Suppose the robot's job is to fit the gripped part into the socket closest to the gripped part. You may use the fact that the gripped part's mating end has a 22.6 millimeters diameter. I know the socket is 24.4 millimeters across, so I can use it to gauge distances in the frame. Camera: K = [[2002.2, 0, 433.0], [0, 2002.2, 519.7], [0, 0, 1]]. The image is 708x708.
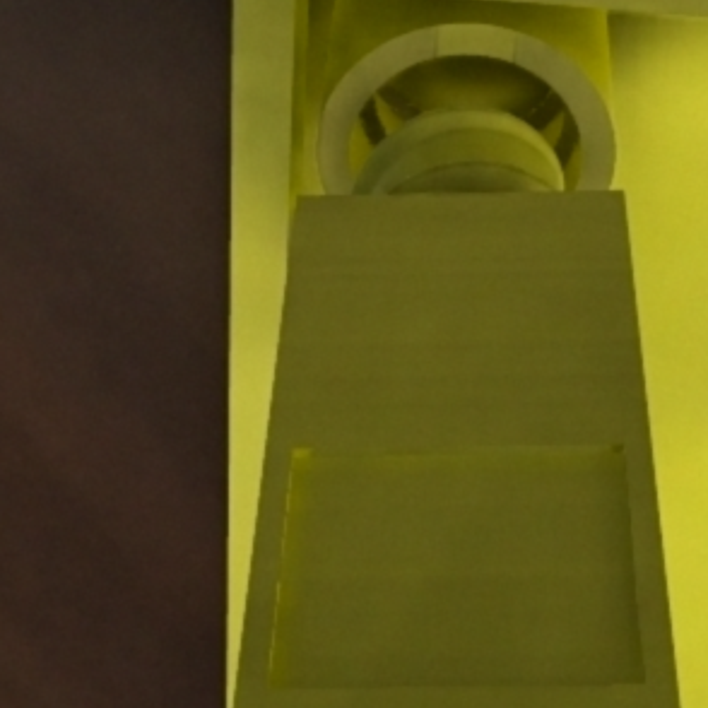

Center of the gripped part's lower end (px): (465, 186)
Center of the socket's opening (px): (465, 157)
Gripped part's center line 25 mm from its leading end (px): (464, 324)
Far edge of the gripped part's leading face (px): (463, 269)
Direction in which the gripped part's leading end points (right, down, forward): [0.01, -0.65, 0.76]
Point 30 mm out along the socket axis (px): (460, 330)
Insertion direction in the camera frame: [0.03, -0.68, 0.73]
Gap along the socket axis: 5 mm
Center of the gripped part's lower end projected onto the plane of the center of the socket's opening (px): (466, 161)
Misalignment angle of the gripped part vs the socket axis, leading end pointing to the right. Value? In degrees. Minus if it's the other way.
-1
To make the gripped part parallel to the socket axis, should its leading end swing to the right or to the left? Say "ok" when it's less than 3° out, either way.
ok
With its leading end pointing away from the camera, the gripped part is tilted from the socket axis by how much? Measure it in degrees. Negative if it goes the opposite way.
2
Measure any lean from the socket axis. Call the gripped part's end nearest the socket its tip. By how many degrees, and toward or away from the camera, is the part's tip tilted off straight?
2 degrees, away from the camera.
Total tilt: 2°
